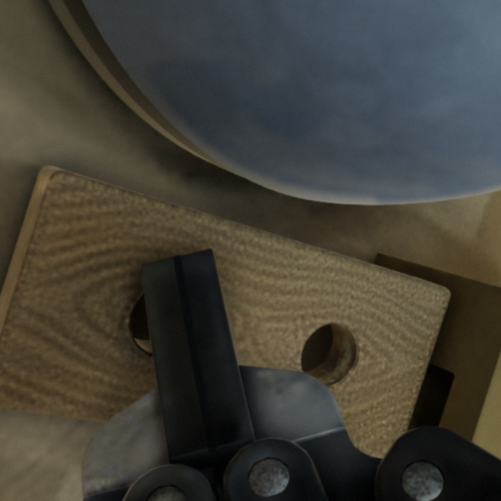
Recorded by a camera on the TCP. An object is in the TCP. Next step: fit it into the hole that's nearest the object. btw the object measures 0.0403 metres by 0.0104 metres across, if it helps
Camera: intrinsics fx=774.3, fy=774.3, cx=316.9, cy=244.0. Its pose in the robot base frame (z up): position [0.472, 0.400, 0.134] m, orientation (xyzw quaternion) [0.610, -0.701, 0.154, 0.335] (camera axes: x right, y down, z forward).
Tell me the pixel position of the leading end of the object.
[412, 369]

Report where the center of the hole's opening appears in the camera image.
[408, 452]

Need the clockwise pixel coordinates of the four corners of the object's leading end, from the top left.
[425, 280], [454, 290], [398, 462], [372, 443]

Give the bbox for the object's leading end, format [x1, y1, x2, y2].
[372, 280, 454, 462]

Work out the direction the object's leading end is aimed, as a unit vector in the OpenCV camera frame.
[0.81, 0.25, 0.53]

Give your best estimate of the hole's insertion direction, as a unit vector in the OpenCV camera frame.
[0.68, 0.25, 0.68]

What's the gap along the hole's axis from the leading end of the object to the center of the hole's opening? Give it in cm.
0.43 cm

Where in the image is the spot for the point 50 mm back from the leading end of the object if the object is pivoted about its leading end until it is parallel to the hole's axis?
[248, 331]

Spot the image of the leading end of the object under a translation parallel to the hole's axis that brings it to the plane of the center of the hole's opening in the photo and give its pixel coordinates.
[423, 371]

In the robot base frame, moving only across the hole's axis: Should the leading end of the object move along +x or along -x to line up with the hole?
-x

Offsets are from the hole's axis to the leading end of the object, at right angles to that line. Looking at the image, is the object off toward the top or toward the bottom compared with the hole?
It's off toward the top of the image.

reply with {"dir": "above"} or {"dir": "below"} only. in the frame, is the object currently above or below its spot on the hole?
{"dir": "above"}

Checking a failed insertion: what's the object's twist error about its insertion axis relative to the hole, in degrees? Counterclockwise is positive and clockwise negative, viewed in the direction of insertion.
-2.0°

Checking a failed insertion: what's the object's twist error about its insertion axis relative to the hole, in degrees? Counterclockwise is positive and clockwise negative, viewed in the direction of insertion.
-2.0°

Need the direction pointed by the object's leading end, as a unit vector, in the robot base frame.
[-0.41, -0.89, 0.19]

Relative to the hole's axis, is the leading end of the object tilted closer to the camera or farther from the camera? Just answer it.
Closer

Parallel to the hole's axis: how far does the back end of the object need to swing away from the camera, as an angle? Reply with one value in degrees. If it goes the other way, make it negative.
-11.3

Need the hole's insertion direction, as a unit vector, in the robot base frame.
[-0.45, -0.89, 0.00]

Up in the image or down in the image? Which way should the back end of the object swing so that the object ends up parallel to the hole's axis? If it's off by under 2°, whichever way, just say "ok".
ok

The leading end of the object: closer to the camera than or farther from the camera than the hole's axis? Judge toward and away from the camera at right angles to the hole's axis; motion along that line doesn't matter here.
Closer

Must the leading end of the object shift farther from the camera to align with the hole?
Yes
